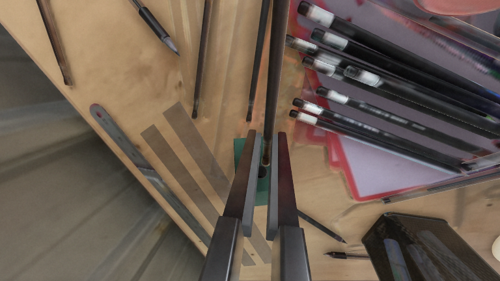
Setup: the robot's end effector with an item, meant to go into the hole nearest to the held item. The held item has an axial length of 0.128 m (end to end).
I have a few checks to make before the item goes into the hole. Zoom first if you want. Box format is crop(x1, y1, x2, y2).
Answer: crop(200, 110, 300, 210)
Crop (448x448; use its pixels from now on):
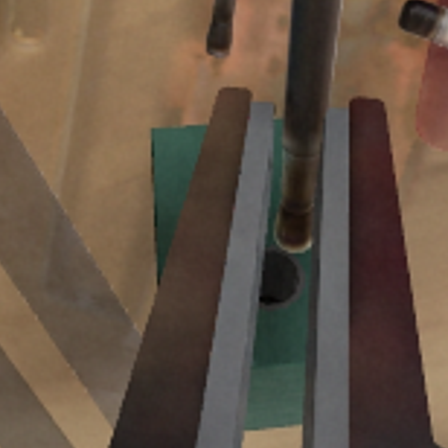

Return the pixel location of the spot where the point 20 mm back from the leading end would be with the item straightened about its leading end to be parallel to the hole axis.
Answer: (307, 160)

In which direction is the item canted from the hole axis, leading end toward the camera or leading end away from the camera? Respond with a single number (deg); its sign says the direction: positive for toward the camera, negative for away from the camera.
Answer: 11

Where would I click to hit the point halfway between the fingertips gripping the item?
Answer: (296, 149)

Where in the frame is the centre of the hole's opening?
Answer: (270, 277)

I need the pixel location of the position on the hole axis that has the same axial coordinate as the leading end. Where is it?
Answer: (274, 248)

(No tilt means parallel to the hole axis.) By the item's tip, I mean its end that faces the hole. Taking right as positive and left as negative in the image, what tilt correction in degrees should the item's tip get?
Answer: -2°

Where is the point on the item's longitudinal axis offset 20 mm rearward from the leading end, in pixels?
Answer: (303, 137)

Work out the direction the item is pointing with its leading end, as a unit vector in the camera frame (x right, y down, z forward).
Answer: [0.01, 0.76, 0.65]

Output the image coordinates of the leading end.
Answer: (293, 237)
